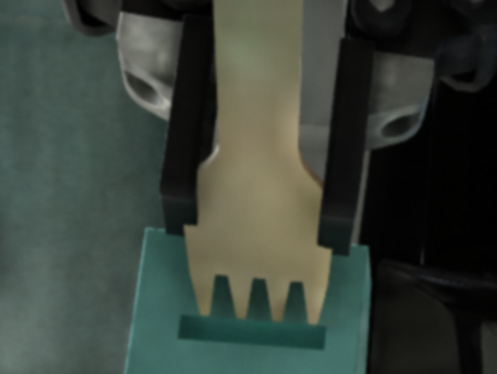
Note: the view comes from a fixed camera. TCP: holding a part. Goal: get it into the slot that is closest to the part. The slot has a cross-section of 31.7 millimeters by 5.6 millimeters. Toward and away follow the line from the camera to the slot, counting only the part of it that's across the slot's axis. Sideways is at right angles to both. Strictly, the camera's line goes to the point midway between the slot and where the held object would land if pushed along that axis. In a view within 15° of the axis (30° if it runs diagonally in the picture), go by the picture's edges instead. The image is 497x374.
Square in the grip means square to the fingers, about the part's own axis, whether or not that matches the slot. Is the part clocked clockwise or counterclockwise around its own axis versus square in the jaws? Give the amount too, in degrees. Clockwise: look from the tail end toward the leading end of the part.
counterclockwise, 1 deg

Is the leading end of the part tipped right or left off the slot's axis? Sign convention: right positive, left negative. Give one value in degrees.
-11

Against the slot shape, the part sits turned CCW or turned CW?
CCW

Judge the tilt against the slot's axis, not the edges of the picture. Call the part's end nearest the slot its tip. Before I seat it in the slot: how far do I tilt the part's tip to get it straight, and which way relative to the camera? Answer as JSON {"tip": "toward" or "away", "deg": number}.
{"tip": "away", "deg": 15}

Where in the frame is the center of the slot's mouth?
[252, 332]

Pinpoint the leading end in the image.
[259, 316]

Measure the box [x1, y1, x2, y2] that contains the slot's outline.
[177, 314, 326, 350]

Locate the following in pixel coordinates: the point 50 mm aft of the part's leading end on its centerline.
[259, 148]

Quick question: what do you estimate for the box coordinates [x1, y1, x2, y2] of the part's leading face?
[199, 307, 318, 324]

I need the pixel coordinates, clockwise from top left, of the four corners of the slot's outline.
[180, 314], [326, 326], [324, 350], [177, 338]

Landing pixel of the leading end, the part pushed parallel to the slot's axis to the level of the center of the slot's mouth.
[262, 324]

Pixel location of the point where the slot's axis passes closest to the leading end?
[249, 324]
